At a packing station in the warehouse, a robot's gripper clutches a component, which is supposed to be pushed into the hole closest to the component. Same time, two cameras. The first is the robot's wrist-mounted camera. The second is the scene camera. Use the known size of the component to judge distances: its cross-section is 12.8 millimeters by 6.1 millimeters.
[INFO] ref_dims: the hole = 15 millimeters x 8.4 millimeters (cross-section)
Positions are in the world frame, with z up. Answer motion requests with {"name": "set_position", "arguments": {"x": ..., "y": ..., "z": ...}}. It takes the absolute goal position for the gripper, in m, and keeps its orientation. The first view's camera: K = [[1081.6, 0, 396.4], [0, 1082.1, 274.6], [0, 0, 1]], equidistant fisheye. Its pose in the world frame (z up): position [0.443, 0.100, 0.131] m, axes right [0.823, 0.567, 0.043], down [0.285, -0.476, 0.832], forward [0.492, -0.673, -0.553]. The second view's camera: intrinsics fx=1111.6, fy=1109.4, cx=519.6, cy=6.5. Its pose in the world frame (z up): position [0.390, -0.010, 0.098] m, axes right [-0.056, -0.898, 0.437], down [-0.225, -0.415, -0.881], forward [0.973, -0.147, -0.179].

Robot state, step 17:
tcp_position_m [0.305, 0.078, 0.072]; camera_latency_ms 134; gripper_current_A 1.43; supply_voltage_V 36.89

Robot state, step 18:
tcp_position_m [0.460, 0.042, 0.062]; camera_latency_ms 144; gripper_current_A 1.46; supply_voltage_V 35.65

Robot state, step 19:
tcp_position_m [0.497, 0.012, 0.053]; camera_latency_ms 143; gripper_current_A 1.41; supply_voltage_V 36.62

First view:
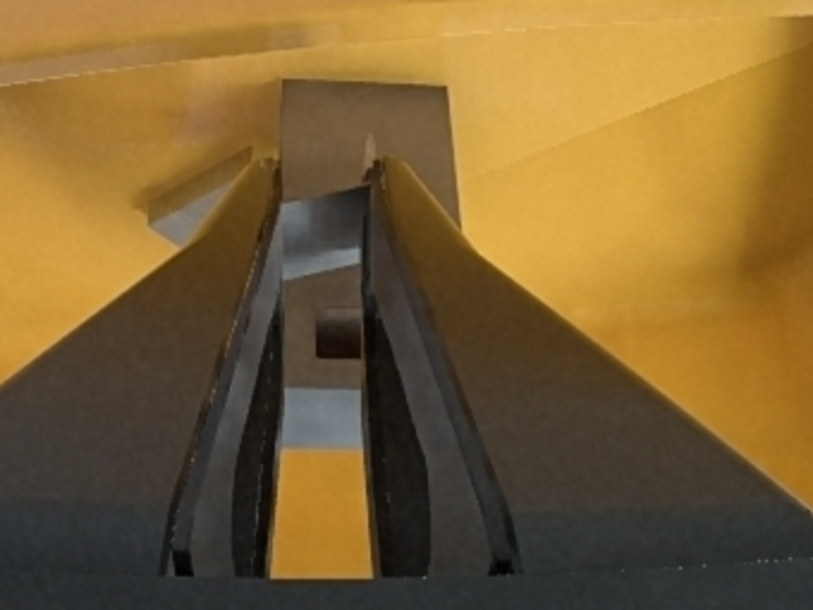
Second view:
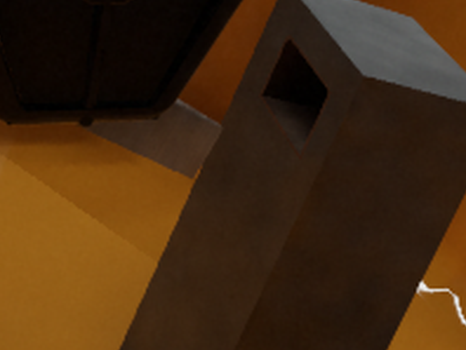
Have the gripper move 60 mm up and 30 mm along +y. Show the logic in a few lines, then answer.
Now at [0.497, 0.012, 0.053]
Move by [0.000, 0.030, 0.060]
x: 0.497 + 0.000 = 0.497
y: 0.012 + 0.030 = 0.042
z: 0.053 + 0.060 = 0.113
=> {"name": "set_position", "arguments": {"x": 0.497, "y": 0.042, "z": 0.113}}
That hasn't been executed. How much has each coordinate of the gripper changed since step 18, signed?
[0.037, -0.030, -0.009]
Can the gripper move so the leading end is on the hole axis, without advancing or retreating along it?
{"name": "set_position", "arguments": {"x": 0.504, "y": 0.016, "z": 0.058}}
